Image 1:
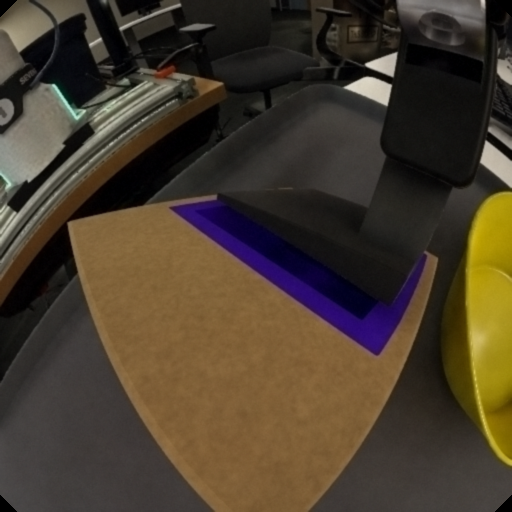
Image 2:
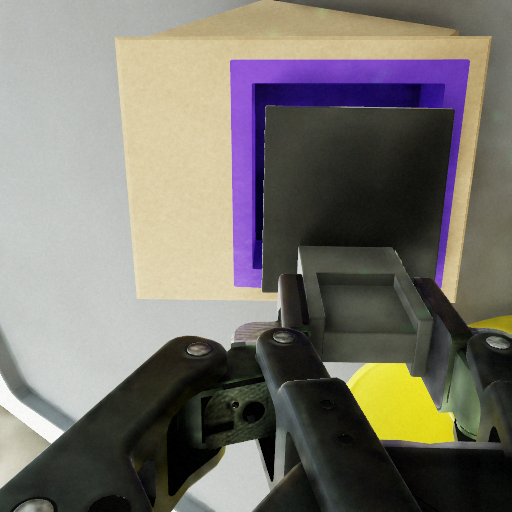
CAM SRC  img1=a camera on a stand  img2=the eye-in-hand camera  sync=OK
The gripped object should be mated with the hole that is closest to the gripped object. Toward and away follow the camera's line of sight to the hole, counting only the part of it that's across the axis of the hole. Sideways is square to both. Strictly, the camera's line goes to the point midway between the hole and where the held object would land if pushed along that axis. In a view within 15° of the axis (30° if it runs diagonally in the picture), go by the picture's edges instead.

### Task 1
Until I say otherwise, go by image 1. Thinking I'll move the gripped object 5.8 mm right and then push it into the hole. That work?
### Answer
No. That move goes the wrong way. Swing the gripped object's rear end 2.1 degrees left, pivoting on its leading end. Shift the gripped object 5.8 mm left. Then push it straight in.
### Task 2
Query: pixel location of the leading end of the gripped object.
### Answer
[336, 226]
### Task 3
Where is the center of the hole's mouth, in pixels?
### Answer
[317, 231]
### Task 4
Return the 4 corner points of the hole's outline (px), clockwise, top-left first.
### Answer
[193, 210], [296, 196], [412, 251], [363, 321]
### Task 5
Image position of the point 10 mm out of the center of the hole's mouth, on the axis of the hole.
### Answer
[324, 205]
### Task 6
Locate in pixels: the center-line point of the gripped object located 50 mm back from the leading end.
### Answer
[378, 86]
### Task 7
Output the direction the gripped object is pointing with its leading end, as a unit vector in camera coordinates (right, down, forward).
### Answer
[-0.20, 0.84, 0.50]
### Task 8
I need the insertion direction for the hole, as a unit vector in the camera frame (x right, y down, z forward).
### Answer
[-0.16, 0.85, 0.50]
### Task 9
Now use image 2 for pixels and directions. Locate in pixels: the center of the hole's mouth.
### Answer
[342, 182]
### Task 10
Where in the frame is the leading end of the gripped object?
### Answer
[351, 201]
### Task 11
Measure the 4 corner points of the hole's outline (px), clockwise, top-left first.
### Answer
[251, 83], [445, 83], [424, 272], [252, 270]
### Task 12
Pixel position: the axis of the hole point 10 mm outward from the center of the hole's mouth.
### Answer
[346, 190]
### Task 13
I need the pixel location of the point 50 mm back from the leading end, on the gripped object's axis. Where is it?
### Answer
[380, 260]
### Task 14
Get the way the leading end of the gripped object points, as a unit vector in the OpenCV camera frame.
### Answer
[0.01, -0.39, 0.92]
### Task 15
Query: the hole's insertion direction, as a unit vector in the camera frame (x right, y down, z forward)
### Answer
[0.03, -0.36, 0.93]
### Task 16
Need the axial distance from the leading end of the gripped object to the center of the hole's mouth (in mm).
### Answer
4.0 mm
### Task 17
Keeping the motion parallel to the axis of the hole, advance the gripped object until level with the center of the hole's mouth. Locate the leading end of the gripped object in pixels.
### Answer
[349, 197]
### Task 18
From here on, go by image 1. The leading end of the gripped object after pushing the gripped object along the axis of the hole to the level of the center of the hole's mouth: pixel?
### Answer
[332, 236]
